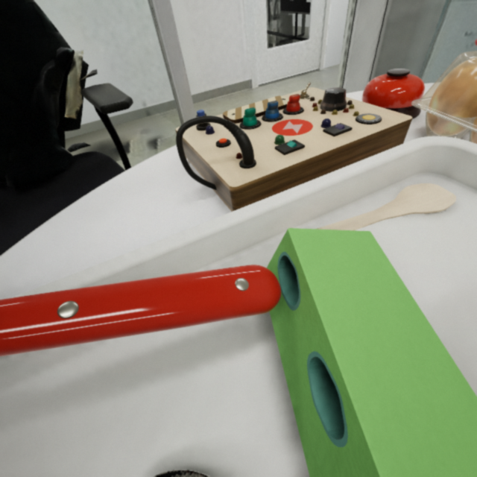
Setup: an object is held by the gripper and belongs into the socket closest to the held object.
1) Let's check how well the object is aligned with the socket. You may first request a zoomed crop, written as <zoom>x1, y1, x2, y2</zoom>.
<zoom>110, 150, 350, 390</zoom>
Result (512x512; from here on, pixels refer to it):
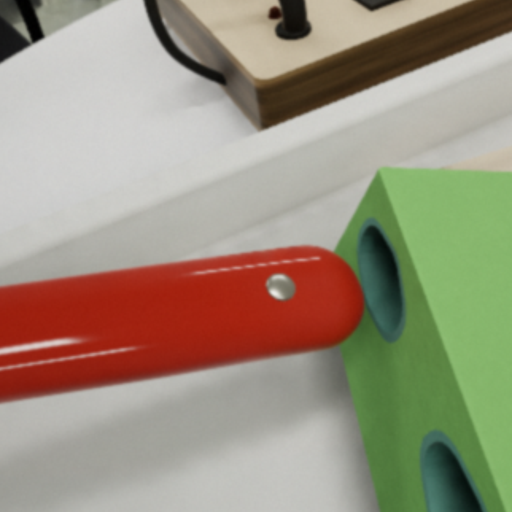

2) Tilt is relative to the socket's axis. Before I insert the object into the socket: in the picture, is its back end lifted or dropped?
Dropped

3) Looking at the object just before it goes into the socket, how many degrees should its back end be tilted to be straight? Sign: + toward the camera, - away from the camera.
-6°

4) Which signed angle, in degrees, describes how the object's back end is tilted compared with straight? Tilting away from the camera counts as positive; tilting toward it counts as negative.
-6°

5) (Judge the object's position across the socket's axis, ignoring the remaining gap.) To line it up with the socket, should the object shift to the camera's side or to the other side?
the camera's side

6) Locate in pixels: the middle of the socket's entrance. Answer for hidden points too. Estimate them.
(379, 277)

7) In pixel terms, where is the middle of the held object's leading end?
(358, 288)

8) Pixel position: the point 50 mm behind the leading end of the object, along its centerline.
(58, 333)

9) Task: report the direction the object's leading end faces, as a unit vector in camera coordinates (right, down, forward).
[0.93, -0.06, 0.37]

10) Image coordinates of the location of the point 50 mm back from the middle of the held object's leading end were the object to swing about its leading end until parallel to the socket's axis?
(60, 297)

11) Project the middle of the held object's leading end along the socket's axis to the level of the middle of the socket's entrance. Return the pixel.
(371, 288)
